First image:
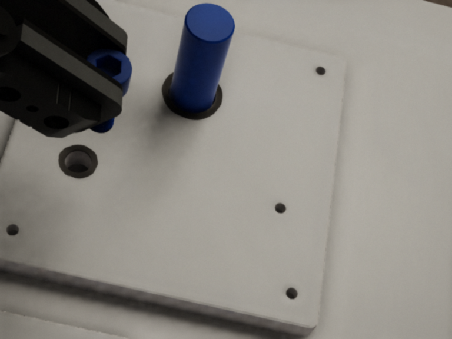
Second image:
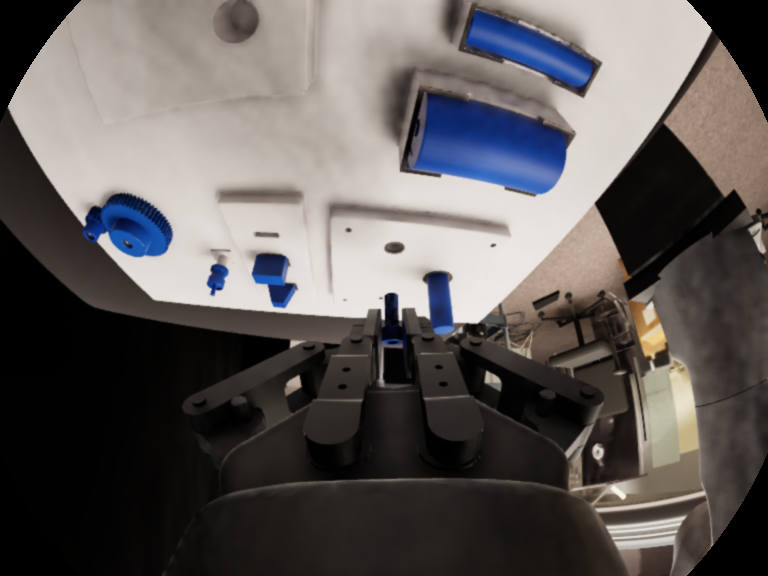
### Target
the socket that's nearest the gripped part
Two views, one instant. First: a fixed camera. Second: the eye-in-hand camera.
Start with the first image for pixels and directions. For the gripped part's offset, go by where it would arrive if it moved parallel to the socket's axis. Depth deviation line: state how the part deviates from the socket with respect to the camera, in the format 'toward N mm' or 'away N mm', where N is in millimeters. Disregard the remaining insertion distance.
toward 2.7 mm
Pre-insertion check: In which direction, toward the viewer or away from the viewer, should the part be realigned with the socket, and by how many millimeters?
Away from the viewer, 2.7 mm
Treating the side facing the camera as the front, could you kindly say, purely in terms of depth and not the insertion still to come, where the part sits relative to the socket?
In front of it
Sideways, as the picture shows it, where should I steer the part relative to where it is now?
Further left
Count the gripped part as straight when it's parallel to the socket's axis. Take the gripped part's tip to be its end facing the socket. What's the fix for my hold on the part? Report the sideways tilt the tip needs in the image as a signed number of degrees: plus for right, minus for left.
2.6°
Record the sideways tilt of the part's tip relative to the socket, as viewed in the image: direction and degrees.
Left, 2.6°
